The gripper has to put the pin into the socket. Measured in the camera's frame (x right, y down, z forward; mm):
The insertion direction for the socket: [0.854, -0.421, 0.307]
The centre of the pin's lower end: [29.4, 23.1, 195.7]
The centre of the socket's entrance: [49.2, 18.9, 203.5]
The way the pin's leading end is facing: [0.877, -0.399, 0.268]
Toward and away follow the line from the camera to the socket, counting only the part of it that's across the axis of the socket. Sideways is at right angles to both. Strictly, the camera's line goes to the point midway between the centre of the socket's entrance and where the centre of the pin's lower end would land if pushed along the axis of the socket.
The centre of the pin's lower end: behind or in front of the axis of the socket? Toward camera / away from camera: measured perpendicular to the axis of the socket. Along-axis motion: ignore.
In front

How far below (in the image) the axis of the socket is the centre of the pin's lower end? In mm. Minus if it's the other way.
-4.6

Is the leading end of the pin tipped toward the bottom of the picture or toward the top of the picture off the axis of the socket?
Down
